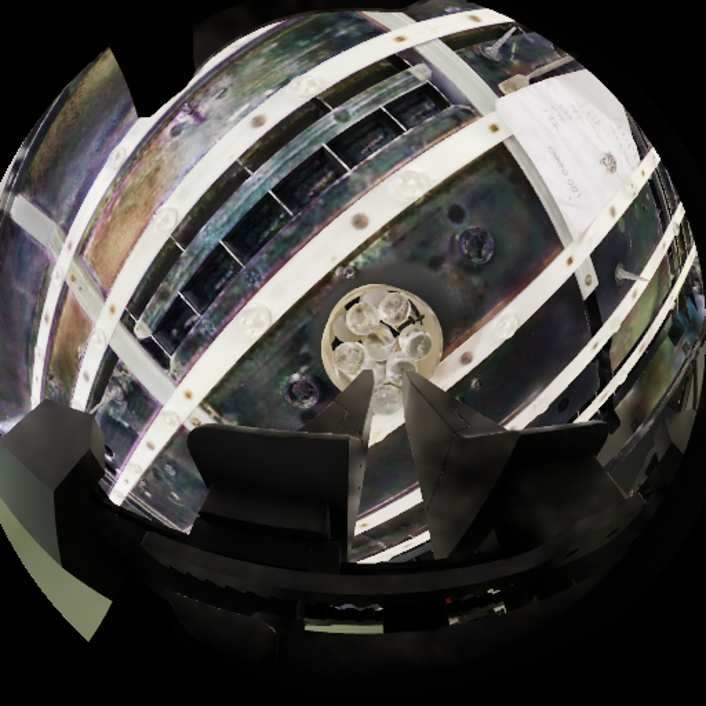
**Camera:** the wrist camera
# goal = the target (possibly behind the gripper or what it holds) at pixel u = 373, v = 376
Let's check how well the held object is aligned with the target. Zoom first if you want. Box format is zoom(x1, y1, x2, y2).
zoom(300, 320, 440, 460)
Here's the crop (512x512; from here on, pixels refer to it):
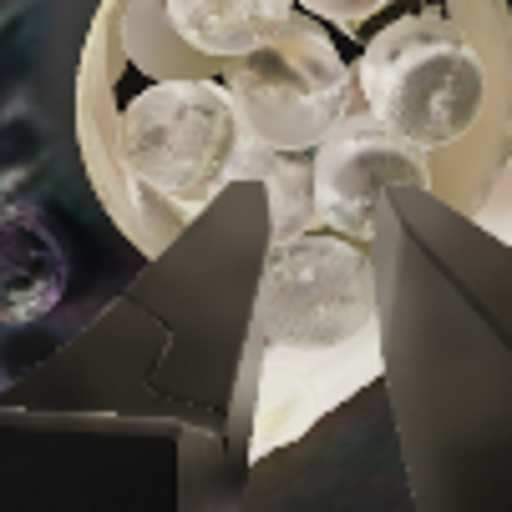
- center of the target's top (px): (269, 206)
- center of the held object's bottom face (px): (312, 290)
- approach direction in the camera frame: [-0.05, -0.35, 0.93]
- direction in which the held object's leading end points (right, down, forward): [0.02, -0.41, 0.91]
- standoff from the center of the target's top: 17.5 mm
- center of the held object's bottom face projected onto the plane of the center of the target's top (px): (291, 225)
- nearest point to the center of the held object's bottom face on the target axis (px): (287, 270)
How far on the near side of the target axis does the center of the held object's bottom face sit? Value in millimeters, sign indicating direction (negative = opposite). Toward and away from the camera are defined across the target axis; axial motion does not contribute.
-3.7
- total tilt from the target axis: 5.2°
